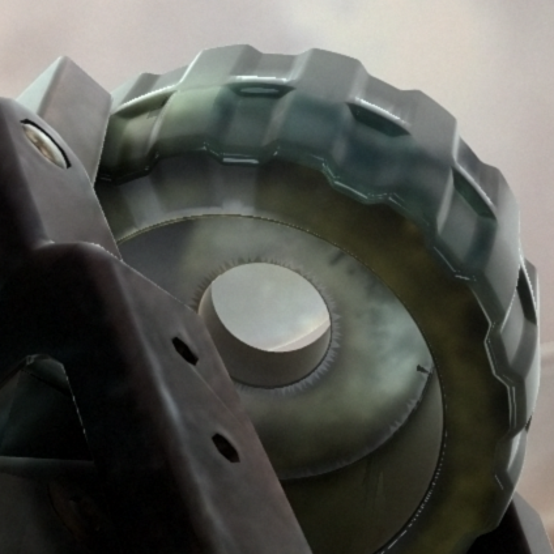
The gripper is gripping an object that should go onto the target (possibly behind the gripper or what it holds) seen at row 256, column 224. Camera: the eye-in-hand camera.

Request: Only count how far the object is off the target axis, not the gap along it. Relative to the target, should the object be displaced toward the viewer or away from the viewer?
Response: Toward the viewer

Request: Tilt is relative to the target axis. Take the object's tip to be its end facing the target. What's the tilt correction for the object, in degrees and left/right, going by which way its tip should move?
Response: 4° left

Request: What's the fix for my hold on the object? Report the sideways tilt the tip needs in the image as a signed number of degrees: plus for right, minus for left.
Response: -4°

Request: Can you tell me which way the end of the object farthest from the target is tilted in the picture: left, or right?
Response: Left

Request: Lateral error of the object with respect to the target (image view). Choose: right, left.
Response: Right

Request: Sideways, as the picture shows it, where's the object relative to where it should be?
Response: Too far right

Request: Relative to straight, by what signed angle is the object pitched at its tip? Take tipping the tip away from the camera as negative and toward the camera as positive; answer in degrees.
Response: +6°
